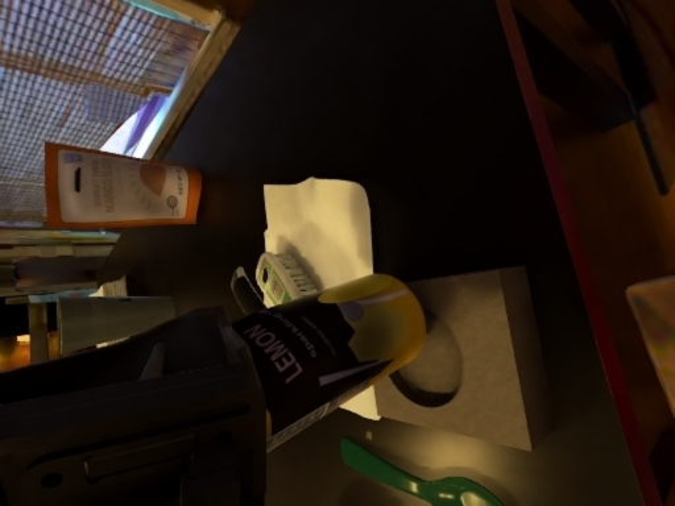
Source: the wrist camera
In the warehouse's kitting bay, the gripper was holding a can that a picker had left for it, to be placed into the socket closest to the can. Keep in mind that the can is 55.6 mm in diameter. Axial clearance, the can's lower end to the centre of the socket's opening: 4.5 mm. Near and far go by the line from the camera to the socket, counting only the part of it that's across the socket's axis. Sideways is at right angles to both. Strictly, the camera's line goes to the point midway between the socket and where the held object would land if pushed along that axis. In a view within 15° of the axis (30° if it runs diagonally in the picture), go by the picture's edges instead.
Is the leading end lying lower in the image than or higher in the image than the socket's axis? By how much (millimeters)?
27.0 mm higher
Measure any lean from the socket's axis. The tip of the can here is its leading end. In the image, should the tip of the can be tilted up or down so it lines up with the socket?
down
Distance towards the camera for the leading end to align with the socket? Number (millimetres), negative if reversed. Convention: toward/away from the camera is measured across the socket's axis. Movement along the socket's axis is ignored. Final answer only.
+4.7
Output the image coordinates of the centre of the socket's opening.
(417, 355)
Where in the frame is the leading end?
(394, 314)
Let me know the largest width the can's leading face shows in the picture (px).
77
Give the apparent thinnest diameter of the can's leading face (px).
55
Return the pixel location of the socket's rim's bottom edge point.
(434, 407)
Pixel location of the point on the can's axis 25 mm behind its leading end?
(366, 327)
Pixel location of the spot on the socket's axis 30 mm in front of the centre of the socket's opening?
(383, 367)
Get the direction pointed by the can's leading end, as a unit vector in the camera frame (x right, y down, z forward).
[0.72, -0.18, 0.67]
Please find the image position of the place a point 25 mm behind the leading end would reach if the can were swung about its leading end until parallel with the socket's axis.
(364, 320)
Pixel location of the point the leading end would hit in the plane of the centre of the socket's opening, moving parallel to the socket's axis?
(398, 313)
